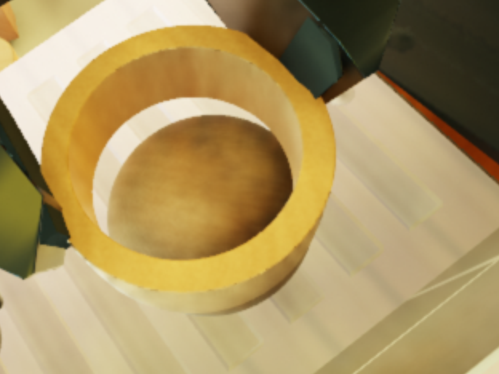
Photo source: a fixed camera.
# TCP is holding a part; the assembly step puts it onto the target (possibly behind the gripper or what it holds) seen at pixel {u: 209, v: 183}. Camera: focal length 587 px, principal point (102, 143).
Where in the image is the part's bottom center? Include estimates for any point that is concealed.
(189, 184)

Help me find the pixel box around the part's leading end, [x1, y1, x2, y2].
[67, 76, 322, 313]

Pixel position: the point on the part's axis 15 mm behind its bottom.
(180, 146)

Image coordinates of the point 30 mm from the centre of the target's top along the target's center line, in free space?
(205, 109)

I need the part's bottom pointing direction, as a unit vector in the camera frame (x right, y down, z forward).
[0.21, 0.42, 0.88]

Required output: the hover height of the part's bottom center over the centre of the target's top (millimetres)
7.8 mm

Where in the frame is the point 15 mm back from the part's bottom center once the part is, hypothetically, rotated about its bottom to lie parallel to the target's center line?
(184, 150)

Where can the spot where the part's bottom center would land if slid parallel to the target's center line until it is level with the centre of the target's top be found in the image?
(191, 198)

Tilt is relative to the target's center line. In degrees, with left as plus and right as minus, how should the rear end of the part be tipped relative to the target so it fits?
-2°

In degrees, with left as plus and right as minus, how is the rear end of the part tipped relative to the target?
+2°

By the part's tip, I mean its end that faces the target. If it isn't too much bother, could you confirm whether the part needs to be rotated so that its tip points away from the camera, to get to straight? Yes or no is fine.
Yes

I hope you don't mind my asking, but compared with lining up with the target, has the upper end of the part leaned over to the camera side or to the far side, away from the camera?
Far side

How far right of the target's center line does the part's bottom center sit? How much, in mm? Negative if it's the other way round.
-3.3

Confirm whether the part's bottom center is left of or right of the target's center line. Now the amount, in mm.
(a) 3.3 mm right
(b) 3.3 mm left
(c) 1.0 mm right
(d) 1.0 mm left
b

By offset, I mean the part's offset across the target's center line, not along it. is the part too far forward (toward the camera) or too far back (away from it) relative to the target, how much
too far forward, 2.5 mm

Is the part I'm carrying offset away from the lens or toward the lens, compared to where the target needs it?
It's offset toward the lens.
